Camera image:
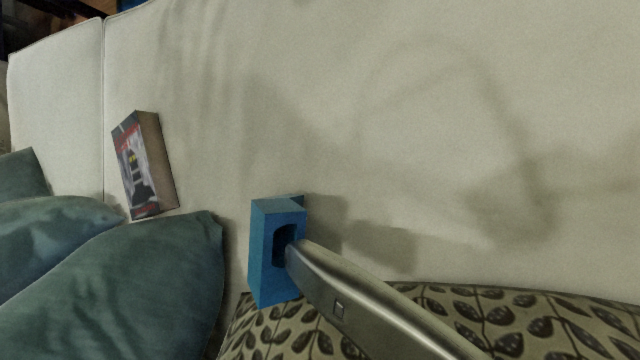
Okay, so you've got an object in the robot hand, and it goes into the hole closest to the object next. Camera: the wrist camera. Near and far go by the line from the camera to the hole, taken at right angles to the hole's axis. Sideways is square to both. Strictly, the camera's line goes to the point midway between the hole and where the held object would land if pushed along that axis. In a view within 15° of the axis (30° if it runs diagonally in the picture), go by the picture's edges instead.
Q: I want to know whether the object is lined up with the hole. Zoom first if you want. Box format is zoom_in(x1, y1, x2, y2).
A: zoom_in(250, 150, 460, 360)
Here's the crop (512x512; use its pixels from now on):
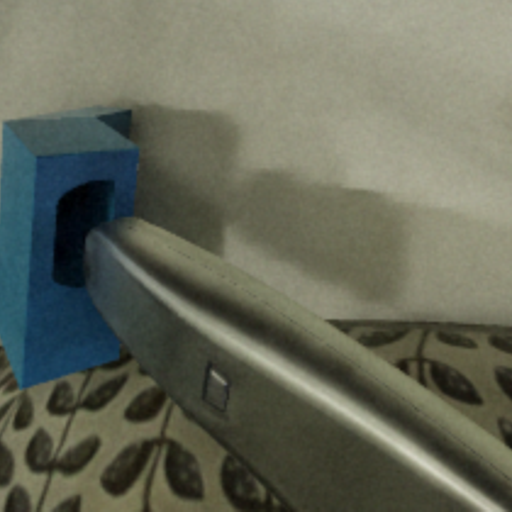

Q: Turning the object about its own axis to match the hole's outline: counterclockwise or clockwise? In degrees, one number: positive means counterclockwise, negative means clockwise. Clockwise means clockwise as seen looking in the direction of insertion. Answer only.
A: -1.6

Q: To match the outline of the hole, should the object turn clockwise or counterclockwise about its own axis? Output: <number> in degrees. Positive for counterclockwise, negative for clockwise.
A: -1.6

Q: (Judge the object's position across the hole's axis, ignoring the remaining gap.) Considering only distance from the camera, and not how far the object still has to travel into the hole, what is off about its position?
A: It is too far from the camera

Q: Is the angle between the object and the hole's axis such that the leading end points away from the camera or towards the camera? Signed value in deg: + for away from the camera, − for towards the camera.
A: -9.9

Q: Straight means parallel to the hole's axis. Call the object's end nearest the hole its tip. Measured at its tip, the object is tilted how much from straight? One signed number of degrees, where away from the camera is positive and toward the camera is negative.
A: -9.9°
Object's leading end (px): (94, 246)
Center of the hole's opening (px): (84, 235)
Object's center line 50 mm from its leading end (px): (189, 329)
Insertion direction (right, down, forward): [-0.51, -0.20, 0.83]
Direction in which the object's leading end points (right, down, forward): [-0.66, -0.26, 0.70]
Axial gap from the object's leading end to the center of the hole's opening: 2 mm
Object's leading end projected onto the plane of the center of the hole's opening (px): (92, 243)
